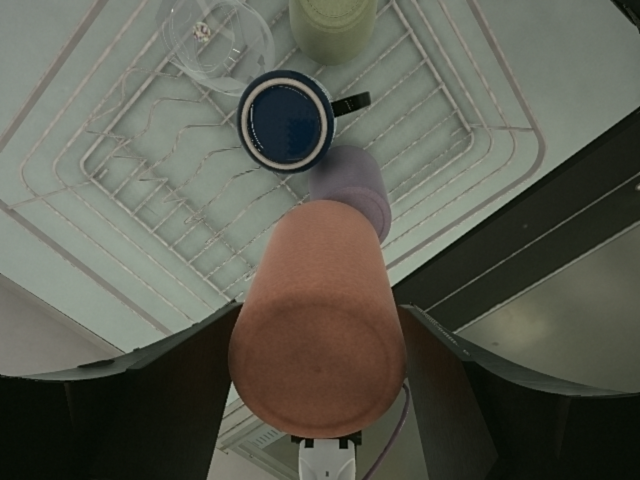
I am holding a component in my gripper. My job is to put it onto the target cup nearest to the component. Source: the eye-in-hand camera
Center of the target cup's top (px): (353, 223)
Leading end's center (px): (324, 256)
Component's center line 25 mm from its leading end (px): (323, 267)
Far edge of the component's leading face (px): (328, 306)
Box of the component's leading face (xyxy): [268, 200, 380, 306]
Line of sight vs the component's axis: 18 degrees
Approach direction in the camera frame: [0.03, -0.42, 0.91]
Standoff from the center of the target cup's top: 13.1 mm
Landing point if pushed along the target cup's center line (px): (324, 248)
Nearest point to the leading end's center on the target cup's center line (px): (354, 230)
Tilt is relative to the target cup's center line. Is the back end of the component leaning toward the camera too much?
Yes
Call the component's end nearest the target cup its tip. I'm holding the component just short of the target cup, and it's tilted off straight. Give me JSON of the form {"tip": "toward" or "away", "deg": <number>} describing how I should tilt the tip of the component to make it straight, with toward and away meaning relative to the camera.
{"tip": "toward", "deg": 9}
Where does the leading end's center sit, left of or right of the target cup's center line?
Left
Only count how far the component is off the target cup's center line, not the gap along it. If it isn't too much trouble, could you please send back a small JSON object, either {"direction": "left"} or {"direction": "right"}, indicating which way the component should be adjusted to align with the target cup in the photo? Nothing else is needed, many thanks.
{"direction": "right"}
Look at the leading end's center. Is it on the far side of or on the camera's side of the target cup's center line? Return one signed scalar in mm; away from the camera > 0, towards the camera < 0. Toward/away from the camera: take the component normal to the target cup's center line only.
19.6
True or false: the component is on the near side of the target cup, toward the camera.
False
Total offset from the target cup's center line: 31.5 mm
